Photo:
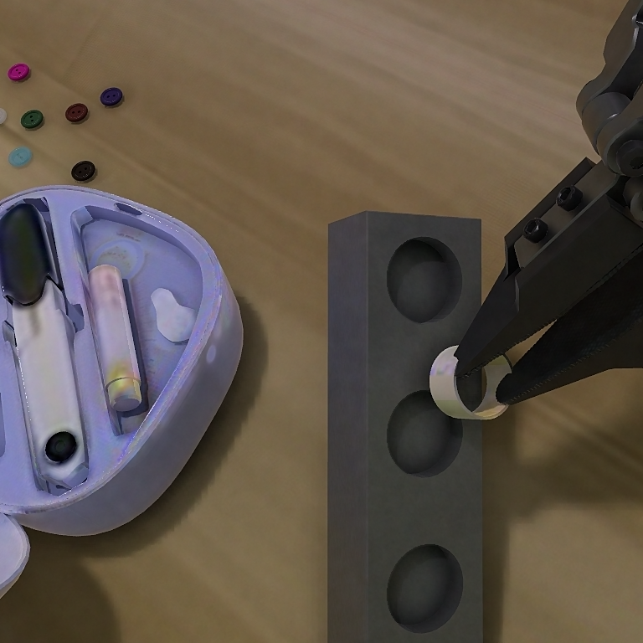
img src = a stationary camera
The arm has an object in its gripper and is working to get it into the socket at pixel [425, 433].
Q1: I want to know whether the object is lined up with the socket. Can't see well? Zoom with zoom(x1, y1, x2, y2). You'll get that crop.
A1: zoom(320, 280, 620, 580)
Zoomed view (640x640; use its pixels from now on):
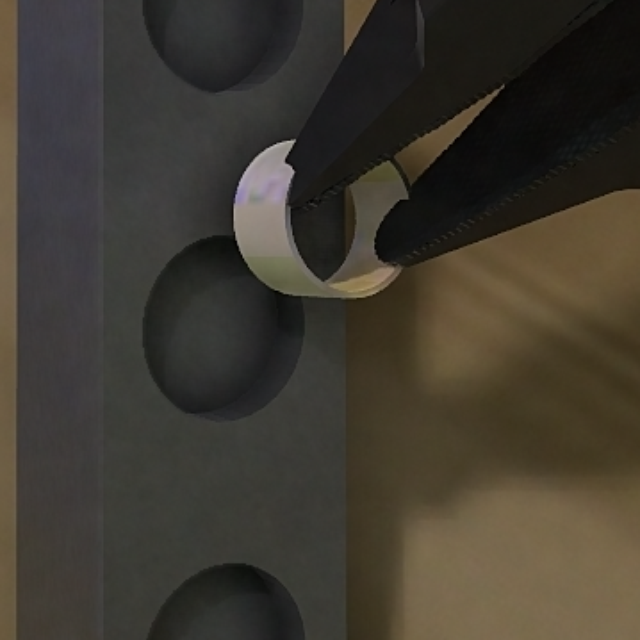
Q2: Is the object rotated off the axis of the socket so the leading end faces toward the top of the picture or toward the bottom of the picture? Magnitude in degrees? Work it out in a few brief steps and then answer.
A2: Leading end at x=298, y=217
10 mm back along its center line: x=347, y=216
If it were straight, that would be at x=344, y=222
The difference has a component of 5.9 px toward the top of the picture
At about 8.27 px/mm, that's 5.9 / 8.27 = 0.7 mm
Its rear end leans asin(0.7 / 10) = 4° that way, so its leading end points toward the bottom of the picture
Answer: 4 deg down
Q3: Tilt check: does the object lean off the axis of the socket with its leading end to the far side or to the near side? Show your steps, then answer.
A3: If it were straight, the object would be seen about 33° from end-on
It's seen about 36° from end-on
Its rear end leans 36 - 33 = 3° to the far side, so its leading end points to the near side
Answer: near side
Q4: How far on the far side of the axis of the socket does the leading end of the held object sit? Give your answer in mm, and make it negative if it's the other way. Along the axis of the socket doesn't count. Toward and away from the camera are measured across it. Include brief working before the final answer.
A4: Leading end at x=298, y=217, socket at x=225, y=328
Gap along the axis ≈ 5.0 mm
Pushed straight in, it lands at x=277, y=215
Its miss has a component of 35.2 px to the far side
Scale that way ≈ 6.72 px/mm
Offset = 35.2 / 6.72 = 5.2 mm
Answer: 5.2
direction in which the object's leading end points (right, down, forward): [-0.43, 0.08, 0.90]
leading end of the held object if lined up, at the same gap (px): x=245, y=332
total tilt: 5 deg
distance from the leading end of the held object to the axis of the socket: 16.2 mm
